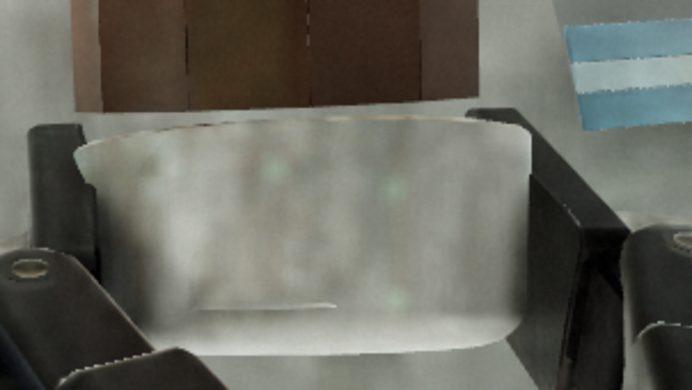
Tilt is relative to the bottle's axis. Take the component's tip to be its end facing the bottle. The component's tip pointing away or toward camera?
away
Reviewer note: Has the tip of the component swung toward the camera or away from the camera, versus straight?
The tip has swung 9.7° away from the camera.
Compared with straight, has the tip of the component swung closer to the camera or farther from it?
farther
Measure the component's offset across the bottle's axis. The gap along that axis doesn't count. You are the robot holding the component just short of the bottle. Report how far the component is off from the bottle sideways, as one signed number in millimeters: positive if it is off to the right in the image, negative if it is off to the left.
+2.5 mm
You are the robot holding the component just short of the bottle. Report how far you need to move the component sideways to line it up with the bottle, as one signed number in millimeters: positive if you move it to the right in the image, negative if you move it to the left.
-2.5 mm
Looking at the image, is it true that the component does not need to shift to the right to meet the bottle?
Yes
